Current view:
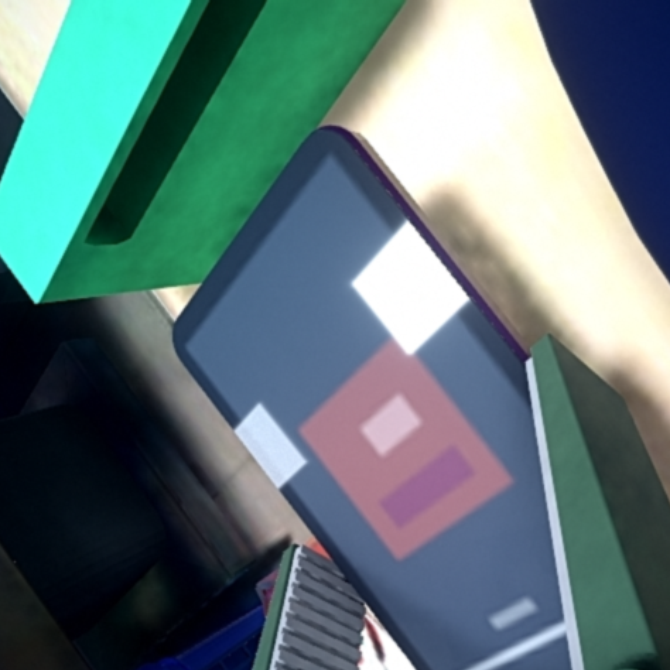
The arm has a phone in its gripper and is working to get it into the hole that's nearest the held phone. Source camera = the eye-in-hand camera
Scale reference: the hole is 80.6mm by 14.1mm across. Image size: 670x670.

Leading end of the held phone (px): (241, 235)
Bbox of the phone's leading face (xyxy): [165, 119, 333, 327]
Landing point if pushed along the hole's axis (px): (171, 142)
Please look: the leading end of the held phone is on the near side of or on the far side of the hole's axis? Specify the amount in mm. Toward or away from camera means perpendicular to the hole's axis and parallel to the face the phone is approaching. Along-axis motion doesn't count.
5.5 mm to the far side
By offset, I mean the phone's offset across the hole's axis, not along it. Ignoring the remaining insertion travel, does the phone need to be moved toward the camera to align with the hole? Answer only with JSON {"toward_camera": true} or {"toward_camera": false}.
{"toward_camera": true}
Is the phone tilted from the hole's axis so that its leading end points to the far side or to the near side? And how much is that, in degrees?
1° to the near side
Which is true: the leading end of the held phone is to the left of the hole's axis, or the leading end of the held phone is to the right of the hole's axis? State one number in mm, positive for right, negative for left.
-3.2
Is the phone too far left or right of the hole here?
left
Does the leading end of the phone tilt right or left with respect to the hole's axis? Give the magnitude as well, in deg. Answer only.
1° left
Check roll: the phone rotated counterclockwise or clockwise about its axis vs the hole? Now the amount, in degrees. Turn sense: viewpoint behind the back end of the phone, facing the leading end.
1° clockwise
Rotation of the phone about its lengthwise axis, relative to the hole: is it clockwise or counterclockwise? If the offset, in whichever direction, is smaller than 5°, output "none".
none
